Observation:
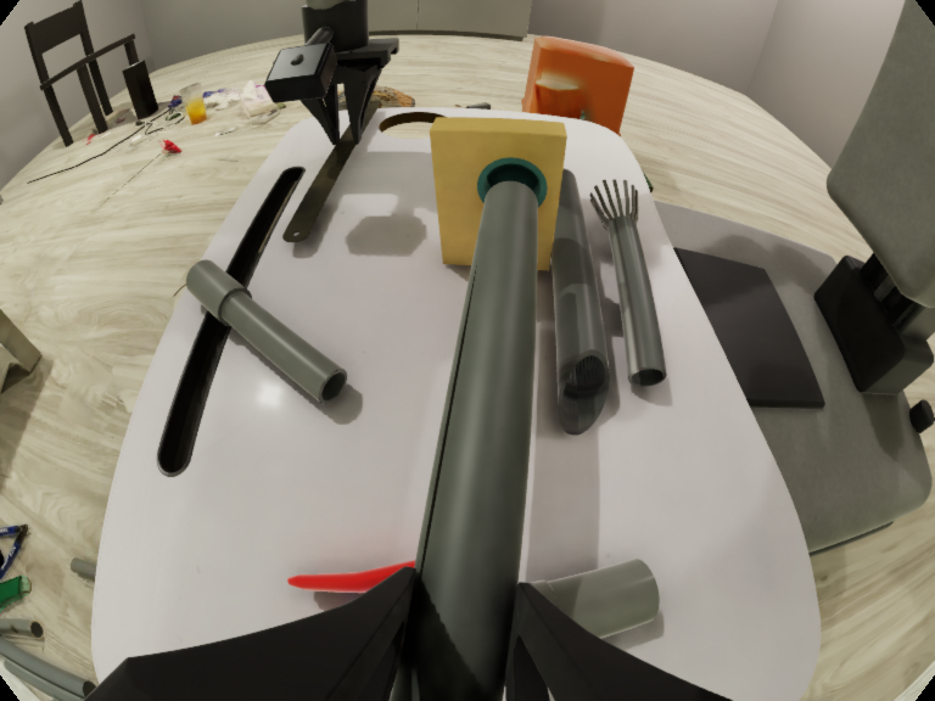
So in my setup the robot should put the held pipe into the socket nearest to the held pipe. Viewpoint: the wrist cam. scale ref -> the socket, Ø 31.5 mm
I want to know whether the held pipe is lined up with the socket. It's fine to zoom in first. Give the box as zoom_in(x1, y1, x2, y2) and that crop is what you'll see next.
zoom_in(370, 140, 600, 370)
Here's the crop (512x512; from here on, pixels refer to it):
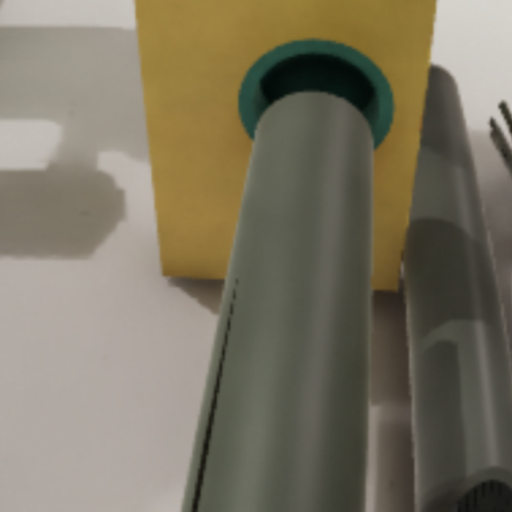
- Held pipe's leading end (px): (313,141)
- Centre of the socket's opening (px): (316,107)
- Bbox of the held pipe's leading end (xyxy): [255, 90, 372, 189]
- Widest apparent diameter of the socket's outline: 126 px
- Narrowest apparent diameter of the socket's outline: 105 px
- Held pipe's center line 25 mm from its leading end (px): (307,202)
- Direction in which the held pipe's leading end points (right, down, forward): [0.13, -0.79, 0.59]
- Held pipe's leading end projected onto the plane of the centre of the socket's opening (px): (316,102)

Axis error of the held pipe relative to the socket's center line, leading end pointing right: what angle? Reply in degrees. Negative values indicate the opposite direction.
1

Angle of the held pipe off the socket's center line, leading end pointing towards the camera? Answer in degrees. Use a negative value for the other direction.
-1

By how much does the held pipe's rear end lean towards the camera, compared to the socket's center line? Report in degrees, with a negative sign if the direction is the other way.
1

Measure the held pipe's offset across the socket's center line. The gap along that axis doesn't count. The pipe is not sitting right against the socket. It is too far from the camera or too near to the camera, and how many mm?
Too near to the camera, by 1.6 mm.

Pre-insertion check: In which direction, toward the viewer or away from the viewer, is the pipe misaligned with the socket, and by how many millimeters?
Toward the viewer, 1.6 mm
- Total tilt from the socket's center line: 2 degrees
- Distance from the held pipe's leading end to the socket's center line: 1.6 mm
